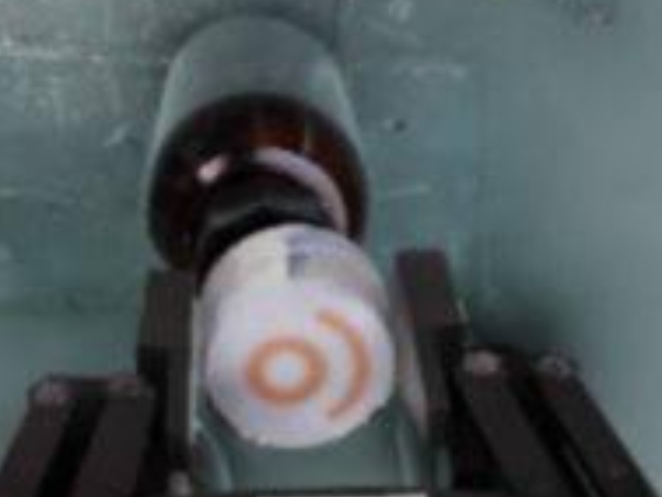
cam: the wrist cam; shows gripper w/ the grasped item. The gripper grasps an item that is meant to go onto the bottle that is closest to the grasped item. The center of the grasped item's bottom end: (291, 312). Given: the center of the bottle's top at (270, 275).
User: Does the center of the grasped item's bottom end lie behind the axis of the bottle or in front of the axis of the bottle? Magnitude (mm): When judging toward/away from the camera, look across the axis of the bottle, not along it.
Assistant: Behind, 1.8 mm

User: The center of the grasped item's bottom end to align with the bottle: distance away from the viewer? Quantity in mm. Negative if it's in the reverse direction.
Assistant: -1.8

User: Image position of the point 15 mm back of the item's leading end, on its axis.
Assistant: (297, 352)

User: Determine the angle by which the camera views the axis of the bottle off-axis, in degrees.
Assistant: 23 degrees

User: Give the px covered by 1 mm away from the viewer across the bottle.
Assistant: 5.2

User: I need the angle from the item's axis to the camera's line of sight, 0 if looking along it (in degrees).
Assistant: 25 degrees

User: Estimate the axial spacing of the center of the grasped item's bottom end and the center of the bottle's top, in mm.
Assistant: 12.6 mm

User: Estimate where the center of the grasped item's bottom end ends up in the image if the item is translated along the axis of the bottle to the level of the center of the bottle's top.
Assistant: (287, 282)

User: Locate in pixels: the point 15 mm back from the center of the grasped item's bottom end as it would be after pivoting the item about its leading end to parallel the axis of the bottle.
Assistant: (296, 352)

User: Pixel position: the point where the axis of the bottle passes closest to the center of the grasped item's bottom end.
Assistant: (273, 304)
